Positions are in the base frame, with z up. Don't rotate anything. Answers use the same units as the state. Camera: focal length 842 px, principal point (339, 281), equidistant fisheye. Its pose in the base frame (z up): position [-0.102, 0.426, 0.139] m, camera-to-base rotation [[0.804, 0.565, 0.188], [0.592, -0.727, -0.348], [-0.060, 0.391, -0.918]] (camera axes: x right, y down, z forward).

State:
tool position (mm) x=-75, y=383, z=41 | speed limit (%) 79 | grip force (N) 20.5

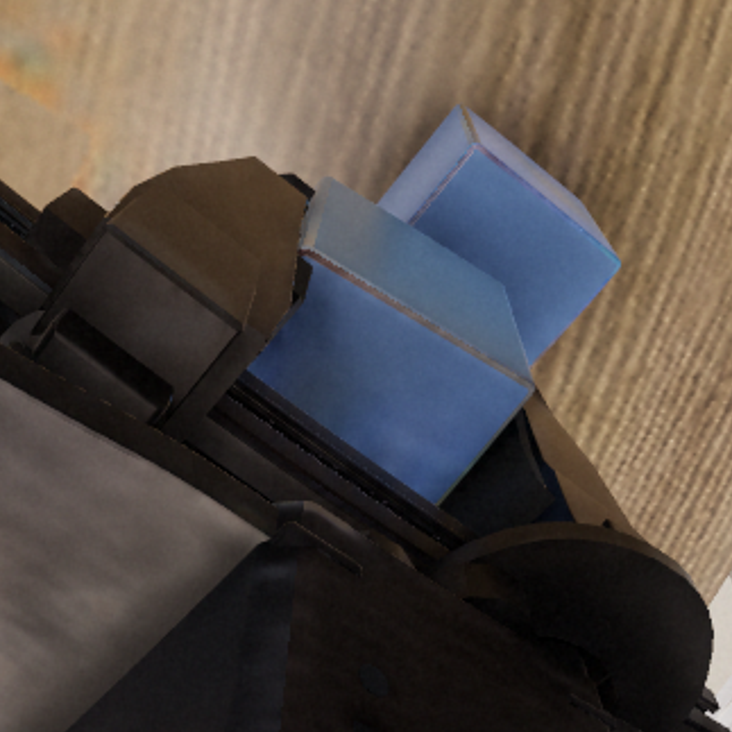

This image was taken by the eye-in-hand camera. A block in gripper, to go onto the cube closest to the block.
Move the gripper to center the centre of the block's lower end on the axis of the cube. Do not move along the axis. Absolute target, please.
x=-62, y=396, z=41
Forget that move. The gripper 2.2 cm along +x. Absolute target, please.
x=-53, y=383, z=41
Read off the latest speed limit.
79%
